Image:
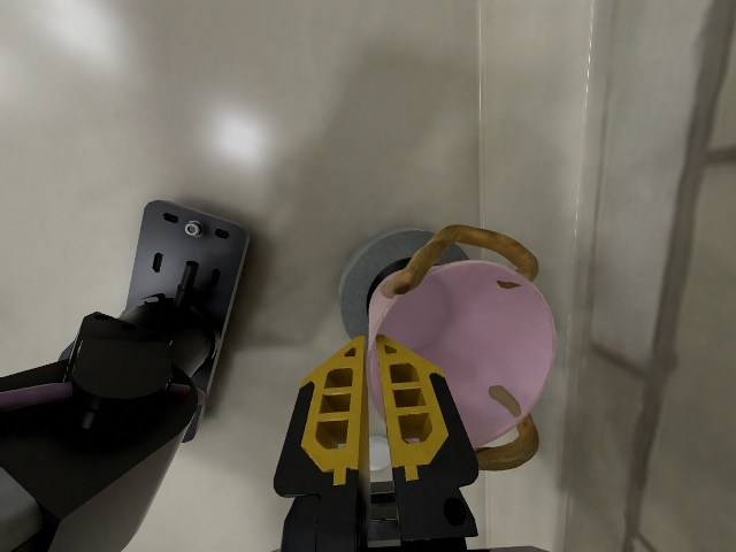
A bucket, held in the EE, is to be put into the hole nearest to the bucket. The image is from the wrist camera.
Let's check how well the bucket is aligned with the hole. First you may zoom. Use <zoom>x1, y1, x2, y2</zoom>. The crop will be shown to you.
<zoom>280, 240, 490, 450</zoom>
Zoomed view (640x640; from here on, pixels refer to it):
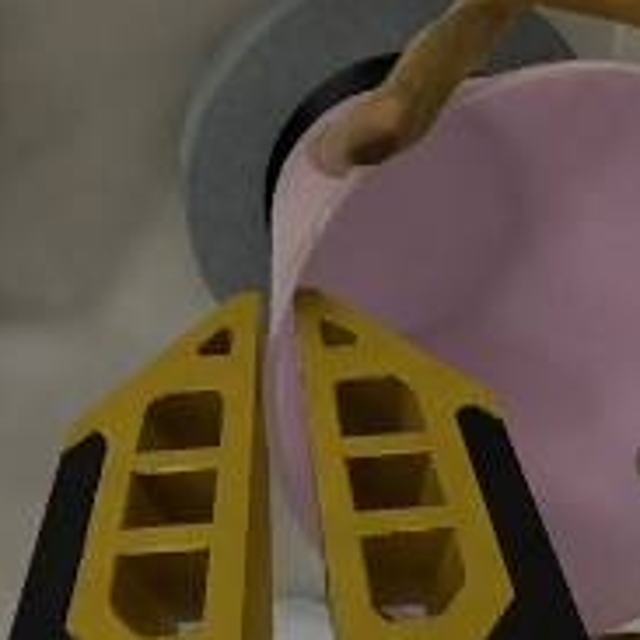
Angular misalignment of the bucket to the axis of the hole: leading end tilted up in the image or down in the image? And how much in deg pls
5° down
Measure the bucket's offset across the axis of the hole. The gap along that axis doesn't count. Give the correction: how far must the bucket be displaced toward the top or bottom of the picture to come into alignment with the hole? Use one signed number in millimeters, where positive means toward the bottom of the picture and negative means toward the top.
-4.2 mm
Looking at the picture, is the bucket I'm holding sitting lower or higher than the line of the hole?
lower
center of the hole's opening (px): (402, 190)
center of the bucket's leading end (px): (398, 213)
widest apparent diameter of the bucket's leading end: 258 px
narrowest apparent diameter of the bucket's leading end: 239 px
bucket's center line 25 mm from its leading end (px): (429, 242)
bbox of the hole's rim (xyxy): [264, 51, 535, 319]
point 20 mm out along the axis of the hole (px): (426, 217)
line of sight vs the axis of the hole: 26°
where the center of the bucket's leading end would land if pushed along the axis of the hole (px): (392, 205)
